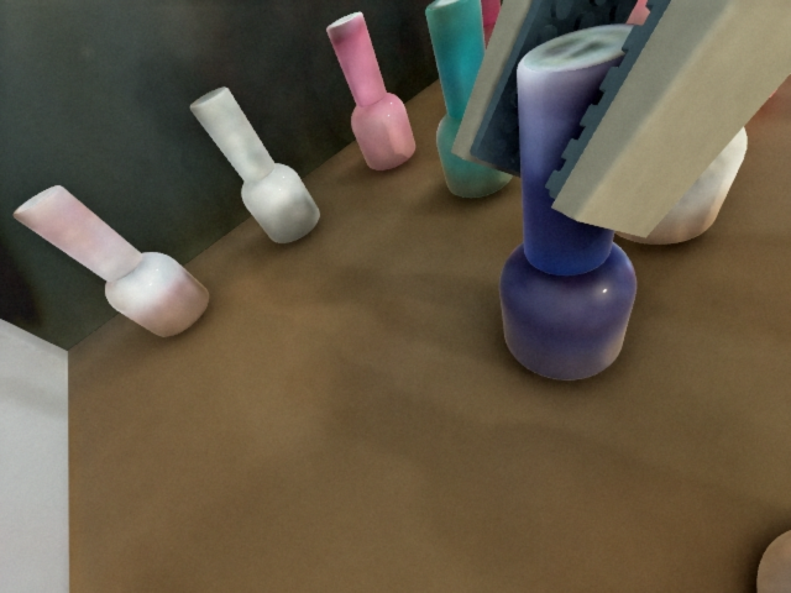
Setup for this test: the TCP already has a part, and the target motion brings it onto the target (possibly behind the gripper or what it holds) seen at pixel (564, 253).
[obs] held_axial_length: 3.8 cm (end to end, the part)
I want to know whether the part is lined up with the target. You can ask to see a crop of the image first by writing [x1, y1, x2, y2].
[371, 0, 791, 420]
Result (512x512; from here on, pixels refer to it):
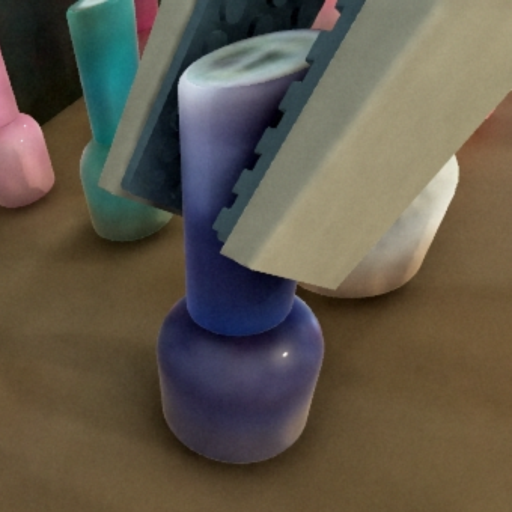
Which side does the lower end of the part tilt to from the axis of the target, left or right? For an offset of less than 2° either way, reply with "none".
none
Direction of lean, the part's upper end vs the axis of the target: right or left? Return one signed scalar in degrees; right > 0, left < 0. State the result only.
0.7
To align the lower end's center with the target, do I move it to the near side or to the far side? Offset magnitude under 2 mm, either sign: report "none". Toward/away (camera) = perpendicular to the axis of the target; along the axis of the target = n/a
none
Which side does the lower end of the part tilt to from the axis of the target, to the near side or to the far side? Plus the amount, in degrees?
1.1° to the near side
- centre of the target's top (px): [235, 309]
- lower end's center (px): [236, 303]
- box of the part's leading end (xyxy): [187, 273, 291, 338]
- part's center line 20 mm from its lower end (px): [245, 200]
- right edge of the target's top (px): [295, 309]
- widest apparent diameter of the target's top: 114 px
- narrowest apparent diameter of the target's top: 73 px
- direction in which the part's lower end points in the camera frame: [0.30, 0.63, 0.71]
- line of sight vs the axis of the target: 44.7°
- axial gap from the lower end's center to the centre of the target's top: 1 mm
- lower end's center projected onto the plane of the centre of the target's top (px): [236, 307]
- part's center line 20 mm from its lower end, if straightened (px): [243, 202]
